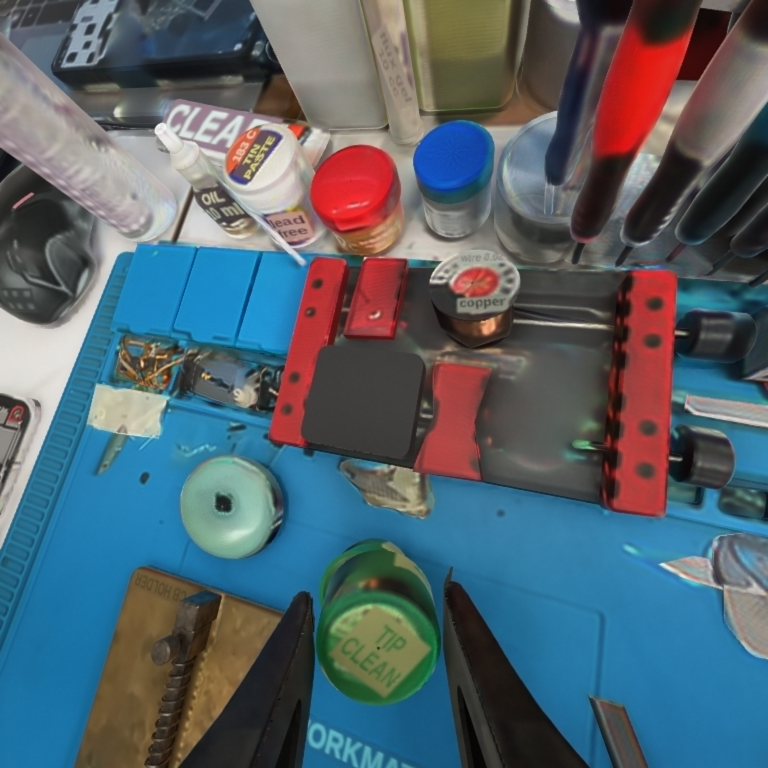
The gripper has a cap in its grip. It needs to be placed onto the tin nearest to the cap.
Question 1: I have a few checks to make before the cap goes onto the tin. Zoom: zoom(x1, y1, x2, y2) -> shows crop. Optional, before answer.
zoom(300, 430, 570, 700)
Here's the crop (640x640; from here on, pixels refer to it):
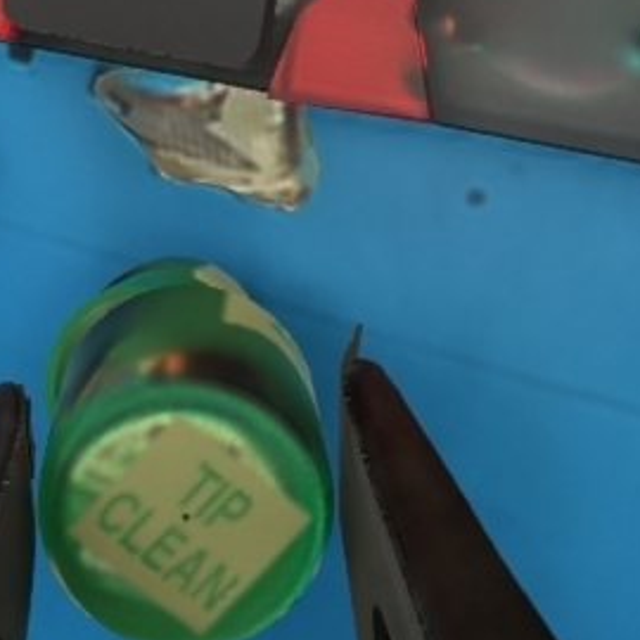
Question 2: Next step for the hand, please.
Tilt the cap's rear end 14.0° to the left and 15.1° toward the top of the picture, pivoting on its leading end. Move the cap 10.9 mm to the left and 2.4 mm toward the bottom of the picture. Then guide it straight on.
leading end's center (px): (187, 411)
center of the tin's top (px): (136, 391)
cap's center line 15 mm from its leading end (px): (186, 502)
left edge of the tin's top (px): (44, 384)
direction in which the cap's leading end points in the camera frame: [-0.01, -0.01, 1.00]
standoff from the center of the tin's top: 14.3 mm
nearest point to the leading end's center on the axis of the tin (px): (98, 427)
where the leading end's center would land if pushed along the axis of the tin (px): (215, 377)
